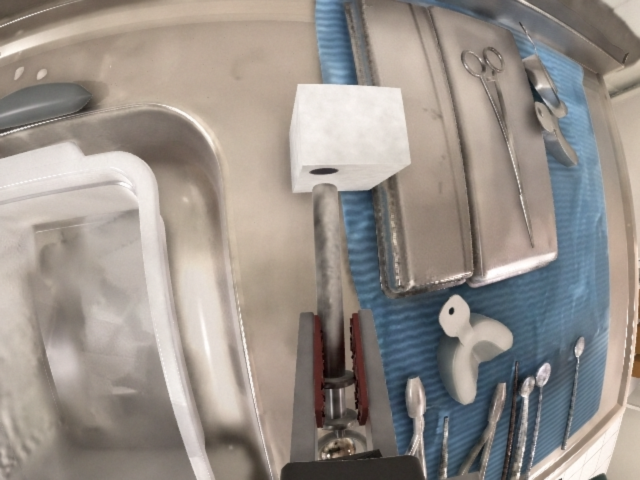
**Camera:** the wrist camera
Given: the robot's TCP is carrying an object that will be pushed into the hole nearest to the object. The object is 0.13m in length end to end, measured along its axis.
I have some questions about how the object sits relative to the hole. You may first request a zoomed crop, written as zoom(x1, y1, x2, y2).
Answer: zoom(260, 130, 420, 290)
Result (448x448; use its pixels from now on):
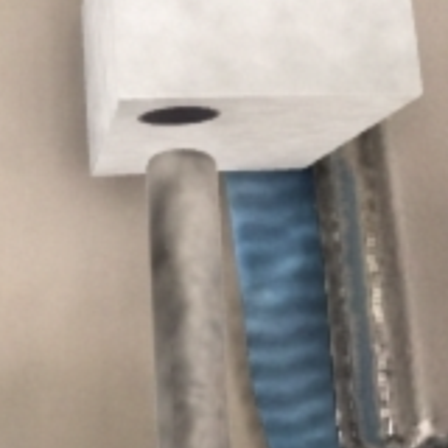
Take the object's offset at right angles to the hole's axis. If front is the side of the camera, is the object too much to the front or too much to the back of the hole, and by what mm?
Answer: Too much to the front, 8.2 mm.
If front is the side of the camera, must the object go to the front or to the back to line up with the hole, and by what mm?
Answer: To the back, 8.2 mm.
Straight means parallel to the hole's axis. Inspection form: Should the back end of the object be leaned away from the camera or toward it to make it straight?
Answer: The back end should be leaned 5° away from the camera.
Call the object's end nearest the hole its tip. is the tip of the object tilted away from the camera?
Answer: yes
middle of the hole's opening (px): (179, 116)
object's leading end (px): (180, 154)
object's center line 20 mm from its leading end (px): (188, 294)
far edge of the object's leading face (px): (181, 164)
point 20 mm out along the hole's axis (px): (188, 246)
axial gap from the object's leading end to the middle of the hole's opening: 7.6 mm
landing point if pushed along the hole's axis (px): (177, 103)
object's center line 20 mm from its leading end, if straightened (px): (190, 295)
